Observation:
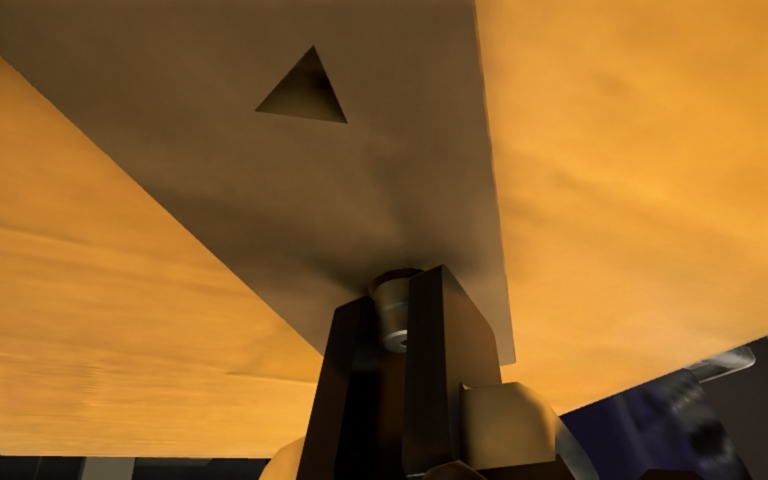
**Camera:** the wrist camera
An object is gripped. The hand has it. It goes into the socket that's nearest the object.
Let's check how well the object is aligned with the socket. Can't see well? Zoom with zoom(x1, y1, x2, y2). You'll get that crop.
zoom(330, 210, 500, 380)
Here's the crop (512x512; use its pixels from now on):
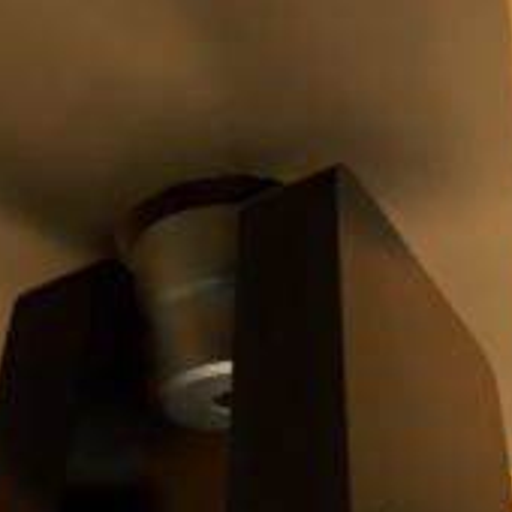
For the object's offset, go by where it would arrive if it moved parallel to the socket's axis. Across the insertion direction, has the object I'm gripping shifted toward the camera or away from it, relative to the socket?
It has shifted toward the camera.
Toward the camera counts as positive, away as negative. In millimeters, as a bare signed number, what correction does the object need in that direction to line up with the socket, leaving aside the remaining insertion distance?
-5
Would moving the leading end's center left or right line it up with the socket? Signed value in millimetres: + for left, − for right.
0
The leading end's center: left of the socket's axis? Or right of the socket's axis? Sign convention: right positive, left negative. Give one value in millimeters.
0
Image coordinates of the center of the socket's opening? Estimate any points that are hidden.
(215,229)
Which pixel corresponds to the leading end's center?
(213,244)
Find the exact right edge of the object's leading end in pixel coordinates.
(294,233)
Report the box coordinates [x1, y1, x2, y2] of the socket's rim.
[117, 175, 315, 277]
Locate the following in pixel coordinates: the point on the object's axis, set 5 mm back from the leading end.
(222,313)
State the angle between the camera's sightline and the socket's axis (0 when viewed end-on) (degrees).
60 degrees
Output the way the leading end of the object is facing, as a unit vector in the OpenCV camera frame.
[-0.09, -0.80, 0.59]
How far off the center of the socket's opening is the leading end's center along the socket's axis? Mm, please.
4 mm
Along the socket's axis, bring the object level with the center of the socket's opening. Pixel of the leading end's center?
(206,193)
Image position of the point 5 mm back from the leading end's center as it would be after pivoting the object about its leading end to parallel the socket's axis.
(223,313)
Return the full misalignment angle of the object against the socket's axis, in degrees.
1 degree
